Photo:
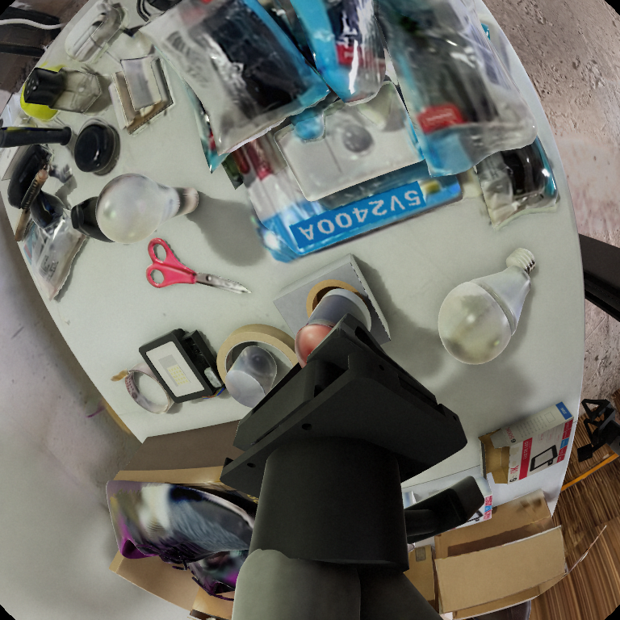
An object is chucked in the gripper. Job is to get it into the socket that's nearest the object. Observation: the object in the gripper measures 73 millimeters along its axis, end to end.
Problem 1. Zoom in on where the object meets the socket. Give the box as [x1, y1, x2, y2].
[280, 250, 390, 360]
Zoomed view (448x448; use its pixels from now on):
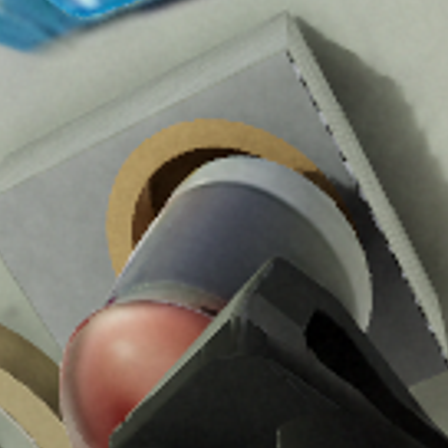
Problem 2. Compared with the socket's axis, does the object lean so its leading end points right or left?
right
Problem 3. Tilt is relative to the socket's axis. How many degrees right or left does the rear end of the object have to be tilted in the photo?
9.0° right.
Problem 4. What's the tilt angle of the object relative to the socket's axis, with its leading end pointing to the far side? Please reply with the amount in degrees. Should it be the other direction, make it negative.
2.6
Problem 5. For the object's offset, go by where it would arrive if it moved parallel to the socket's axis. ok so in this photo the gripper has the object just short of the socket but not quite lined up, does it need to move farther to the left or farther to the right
farther to the left
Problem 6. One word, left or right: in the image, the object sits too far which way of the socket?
right
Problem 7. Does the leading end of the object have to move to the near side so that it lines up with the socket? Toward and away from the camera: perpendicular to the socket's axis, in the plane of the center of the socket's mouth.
no
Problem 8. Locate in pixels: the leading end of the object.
(266, 272)
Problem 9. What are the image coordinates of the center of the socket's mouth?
(237, 258)
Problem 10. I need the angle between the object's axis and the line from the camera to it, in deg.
23.7
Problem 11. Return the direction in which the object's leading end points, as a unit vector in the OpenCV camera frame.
[0.29, -0.34, 0.90]
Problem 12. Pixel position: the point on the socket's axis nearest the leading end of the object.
(233, 284)
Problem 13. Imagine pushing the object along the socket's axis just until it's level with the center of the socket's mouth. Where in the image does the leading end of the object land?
(268, 246)
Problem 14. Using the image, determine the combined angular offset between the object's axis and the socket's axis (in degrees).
9.4
